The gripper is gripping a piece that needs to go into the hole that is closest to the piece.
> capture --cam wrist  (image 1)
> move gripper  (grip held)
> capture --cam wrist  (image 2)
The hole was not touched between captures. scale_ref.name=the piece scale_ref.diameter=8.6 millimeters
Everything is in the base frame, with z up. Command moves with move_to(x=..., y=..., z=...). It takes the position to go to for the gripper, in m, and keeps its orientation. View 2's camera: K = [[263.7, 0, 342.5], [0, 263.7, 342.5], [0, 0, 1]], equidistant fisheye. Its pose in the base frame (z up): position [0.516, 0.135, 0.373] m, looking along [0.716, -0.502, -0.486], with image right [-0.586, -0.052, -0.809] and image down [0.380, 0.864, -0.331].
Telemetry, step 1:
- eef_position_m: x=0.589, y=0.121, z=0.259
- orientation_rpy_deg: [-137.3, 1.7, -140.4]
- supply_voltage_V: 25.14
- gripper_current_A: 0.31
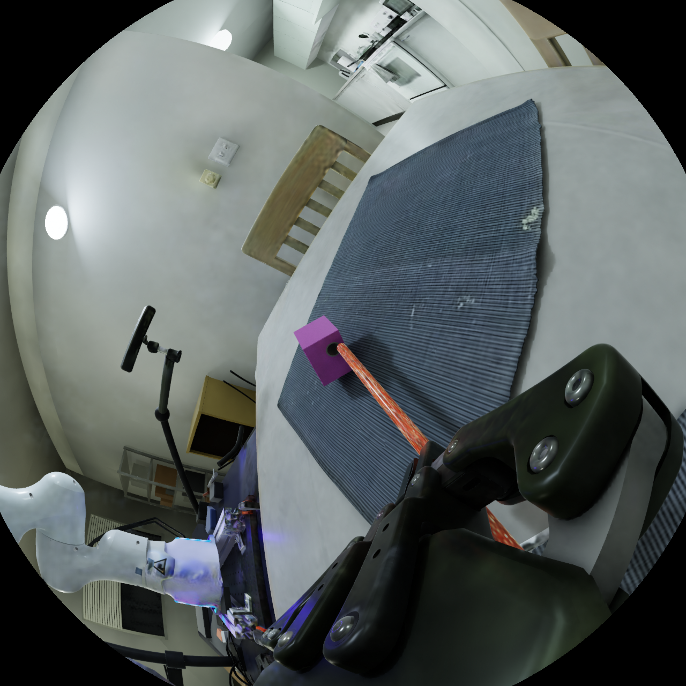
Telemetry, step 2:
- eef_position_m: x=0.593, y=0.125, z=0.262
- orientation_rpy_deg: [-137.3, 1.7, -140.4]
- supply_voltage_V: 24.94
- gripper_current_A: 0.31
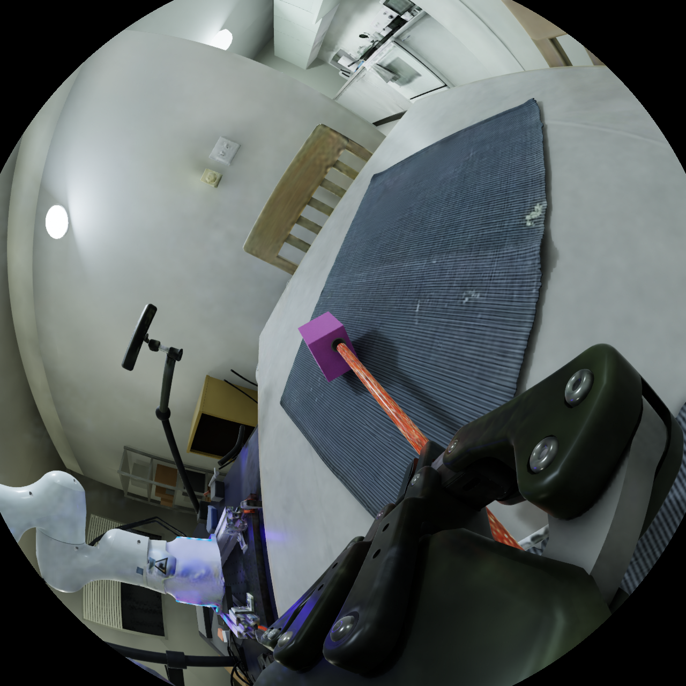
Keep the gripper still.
move_to(x=0.593, y=0.125, z=0.262)
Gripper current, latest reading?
0.31 A
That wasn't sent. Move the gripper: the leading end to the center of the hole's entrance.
move_to(x=0.601, y=0.118, z=0.260)
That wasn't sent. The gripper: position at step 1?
x=0.589, y=0.121, z=0.259
